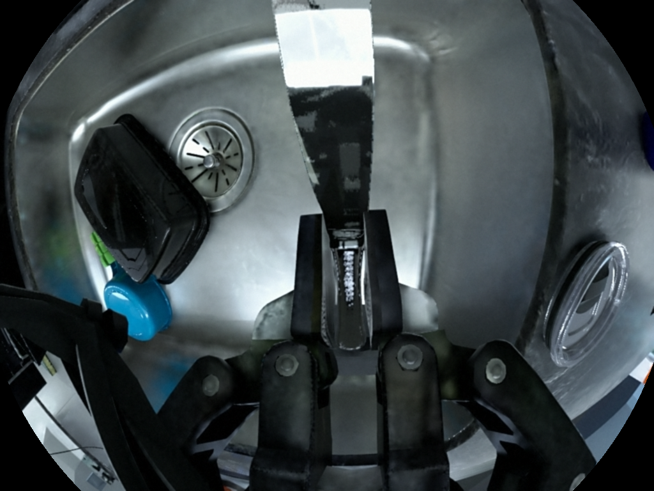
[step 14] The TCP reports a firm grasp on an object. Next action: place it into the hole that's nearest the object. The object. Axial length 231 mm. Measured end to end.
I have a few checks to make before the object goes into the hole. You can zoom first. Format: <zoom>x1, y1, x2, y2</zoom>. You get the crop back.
<zoom>290, 300, 390, 400</zoom>
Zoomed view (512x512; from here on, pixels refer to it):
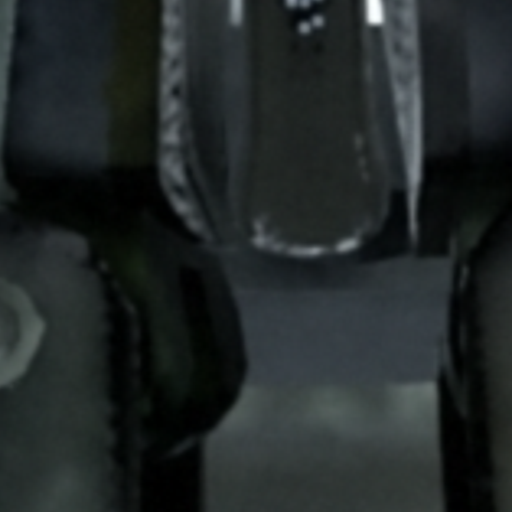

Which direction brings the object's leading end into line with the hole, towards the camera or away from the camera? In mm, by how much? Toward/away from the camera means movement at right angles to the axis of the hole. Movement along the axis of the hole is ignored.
4 mm away

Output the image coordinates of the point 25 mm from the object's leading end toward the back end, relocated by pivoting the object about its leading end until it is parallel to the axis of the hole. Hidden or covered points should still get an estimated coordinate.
x=313, y=161

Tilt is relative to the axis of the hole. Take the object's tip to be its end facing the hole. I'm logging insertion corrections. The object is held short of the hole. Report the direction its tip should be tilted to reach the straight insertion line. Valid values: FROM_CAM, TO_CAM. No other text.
TO_CAM

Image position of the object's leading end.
x=310, y=231

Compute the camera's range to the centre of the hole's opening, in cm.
18.6 cm

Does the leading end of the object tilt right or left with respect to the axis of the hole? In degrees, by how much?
1 deg right

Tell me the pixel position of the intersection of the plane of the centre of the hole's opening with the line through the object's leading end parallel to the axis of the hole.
x=309, y=248

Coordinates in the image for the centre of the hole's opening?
x=348, y=223

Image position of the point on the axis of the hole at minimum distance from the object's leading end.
x=350, y=205

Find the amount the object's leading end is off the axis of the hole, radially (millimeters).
7
